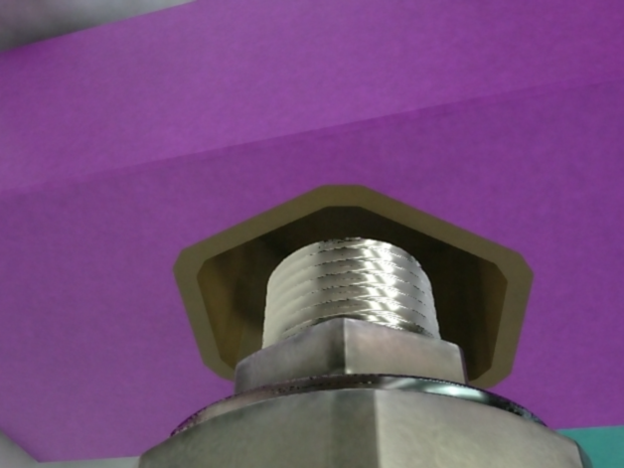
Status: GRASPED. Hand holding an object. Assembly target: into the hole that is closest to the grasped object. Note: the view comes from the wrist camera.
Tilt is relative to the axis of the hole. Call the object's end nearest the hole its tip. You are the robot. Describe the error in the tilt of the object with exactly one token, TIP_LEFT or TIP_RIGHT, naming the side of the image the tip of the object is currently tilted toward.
TIP_LEFT
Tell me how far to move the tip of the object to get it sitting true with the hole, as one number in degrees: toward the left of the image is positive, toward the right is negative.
-5°
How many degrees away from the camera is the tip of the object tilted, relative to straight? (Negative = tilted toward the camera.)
-3°
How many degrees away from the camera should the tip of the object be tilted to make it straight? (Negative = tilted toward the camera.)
3°
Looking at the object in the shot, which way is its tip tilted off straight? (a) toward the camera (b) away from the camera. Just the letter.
a
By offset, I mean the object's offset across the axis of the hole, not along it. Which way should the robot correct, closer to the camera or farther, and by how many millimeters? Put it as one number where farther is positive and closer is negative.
+15.9 mm
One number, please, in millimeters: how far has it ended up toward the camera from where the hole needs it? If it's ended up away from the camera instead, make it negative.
+15.9 mm
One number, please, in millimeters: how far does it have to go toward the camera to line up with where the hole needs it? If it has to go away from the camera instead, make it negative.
-15.9 mm
